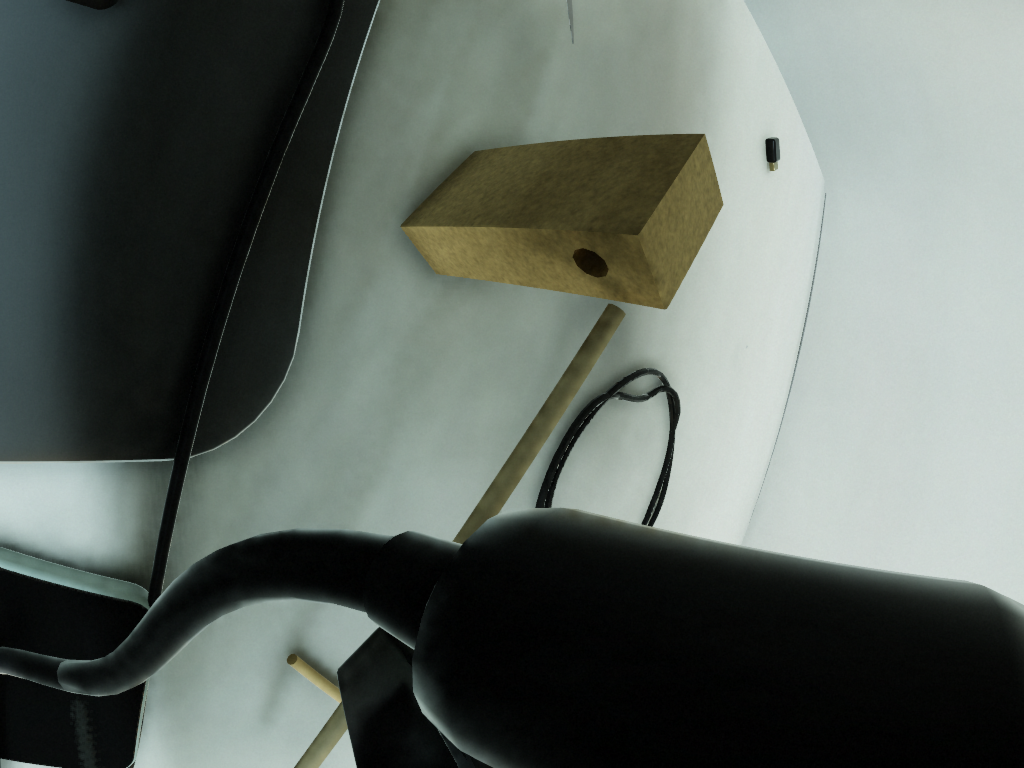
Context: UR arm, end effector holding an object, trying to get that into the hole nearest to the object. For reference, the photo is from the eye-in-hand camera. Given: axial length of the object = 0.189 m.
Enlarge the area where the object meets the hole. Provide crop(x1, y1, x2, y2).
crop(510, 150, 790, 430)
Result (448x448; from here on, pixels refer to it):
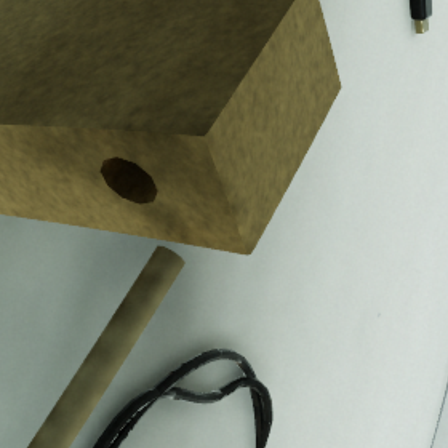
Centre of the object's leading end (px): [171, 255]
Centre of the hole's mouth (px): [128, 181]
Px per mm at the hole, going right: 7.9
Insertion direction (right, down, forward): [0.55, -0.78, 0.30]
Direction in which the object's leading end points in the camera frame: [0.55, -0.84, 0.04]
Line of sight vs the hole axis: 56°
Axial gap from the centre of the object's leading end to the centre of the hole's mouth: 4 mm
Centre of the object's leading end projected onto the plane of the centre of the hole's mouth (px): [183, 235]
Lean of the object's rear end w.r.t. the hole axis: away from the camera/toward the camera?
Away
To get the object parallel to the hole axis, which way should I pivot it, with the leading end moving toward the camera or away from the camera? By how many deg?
15° away
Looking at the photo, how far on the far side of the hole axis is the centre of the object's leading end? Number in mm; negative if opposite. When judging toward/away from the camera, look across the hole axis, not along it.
3
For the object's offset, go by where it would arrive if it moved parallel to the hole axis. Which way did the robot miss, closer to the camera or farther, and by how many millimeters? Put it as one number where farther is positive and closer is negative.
+3 mm
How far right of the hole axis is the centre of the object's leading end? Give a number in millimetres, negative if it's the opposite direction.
10
